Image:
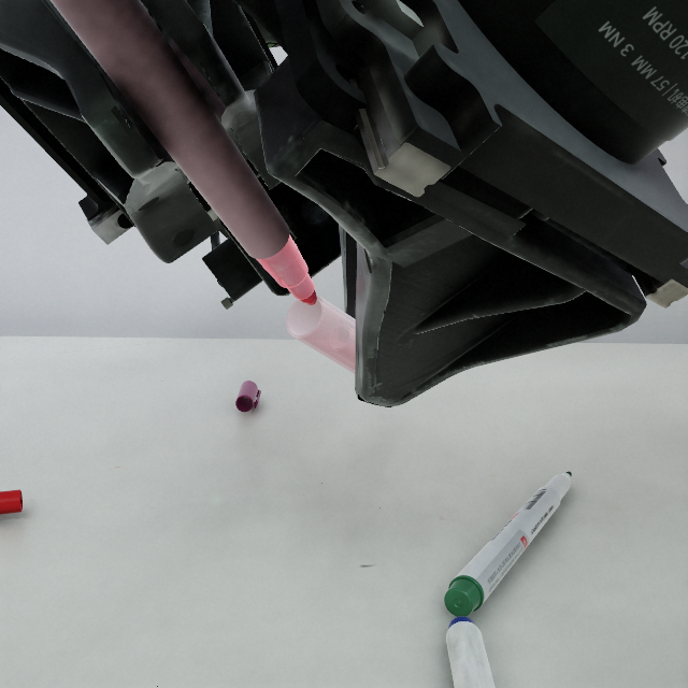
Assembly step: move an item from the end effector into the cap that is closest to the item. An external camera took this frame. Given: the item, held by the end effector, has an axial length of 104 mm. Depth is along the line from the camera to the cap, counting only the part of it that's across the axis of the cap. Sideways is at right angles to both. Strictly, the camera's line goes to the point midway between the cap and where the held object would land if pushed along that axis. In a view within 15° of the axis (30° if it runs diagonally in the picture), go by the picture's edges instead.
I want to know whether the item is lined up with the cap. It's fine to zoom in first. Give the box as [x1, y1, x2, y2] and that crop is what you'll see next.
[200, 180, 360, 340]
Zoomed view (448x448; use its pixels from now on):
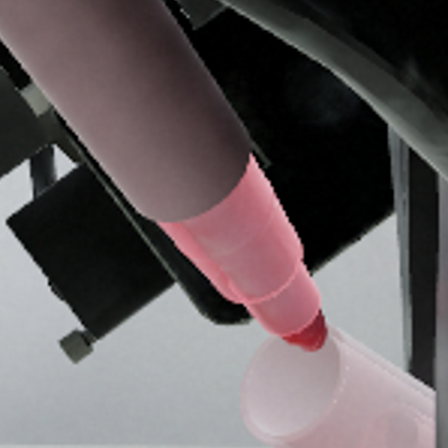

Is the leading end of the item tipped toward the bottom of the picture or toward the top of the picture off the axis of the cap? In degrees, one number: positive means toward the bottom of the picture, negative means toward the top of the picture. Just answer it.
14

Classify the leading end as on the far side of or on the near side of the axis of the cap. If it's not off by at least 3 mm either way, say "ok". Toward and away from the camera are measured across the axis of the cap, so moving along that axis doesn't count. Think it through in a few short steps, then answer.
Leading end at (318, 344), cap at (292, 380)
Gap along the axis ≈ 0.8 mm
Pushed straight in, it lands at (323, 347)
Its miss has a component of 8.5 px to the near side
Scale that way ≈ 7.67 px/mm
Offset = 8.5 / 7.67 = 1.1 mm
So: ok

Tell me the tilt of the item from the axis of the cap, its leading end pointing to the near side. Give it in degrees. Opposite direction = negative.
-5

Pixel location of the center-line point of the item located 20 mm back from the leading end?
(223, 212)

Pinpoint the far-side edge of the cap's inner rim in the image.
(258, 357)

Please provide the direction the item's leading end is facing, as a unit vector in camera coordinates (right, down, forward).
[0.37, 0.51, 0.78]

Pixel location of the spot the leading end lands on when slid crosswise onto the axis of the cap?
(287, 376)
